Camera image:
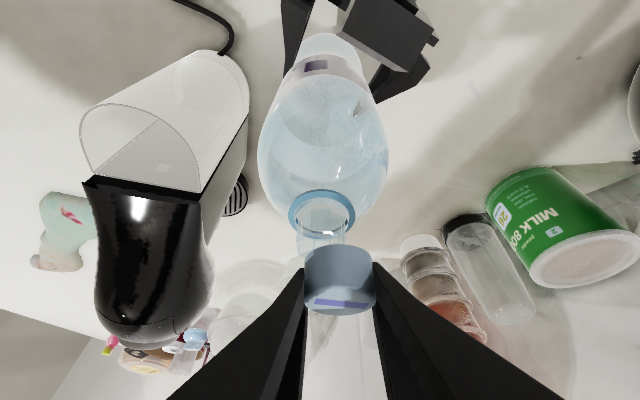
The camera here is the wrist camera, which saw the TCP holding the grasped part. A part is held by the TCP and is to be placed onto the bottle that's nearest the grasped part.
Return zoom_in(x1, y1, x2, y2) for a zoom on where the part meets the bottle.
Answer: zoom_in(260, 190, 420, 350)
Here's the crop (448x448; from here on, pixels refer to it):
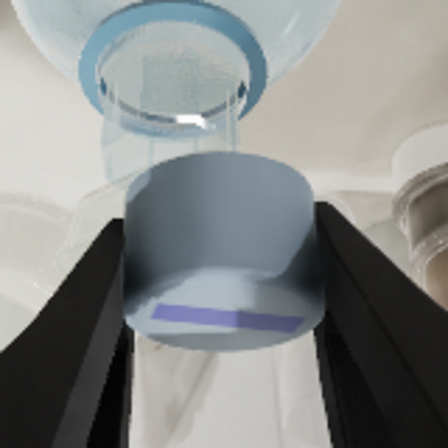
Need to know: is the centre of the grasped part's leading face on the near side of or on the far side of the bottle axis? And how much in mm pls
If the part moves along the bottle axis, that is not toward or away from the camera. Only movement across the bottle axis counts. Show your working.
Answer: Leading end at (218, 204), bottle at (170, 162)
Gap along the axis ≈ 5.3 mm
Pushed straight on, it lands at (217, 175)
Its miss has a component of 13.2 px to the far side
Scale that way ≈ 4.06 px/mm
Offset = 13.2 / 4.06 = 3.3 mm
Final answer: 3.3 mm to the far side
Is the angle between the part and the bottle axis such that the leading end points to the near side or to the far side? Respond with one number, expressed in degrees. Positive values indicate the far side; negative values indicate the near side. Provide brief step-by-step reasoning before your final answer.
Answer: If it were straight, the part would be seen about 54° from end-on
It's seen about 61° from end-on
Its back end leans 61 - 54 = 7° to the far side, so its leading end points to the near side
Final answer: -7
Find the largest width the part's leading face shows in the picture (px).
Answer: 190
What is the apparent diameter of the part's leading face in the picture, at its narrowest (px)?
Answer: 95
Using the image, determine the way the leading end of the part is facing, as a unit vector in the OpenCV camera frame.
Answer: [0.01, -0.73, 0.68]
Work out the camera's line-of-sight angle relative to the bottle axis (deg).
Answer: 51
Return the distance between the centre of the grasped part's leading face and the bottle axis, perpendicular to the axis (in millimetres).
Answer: 7.9
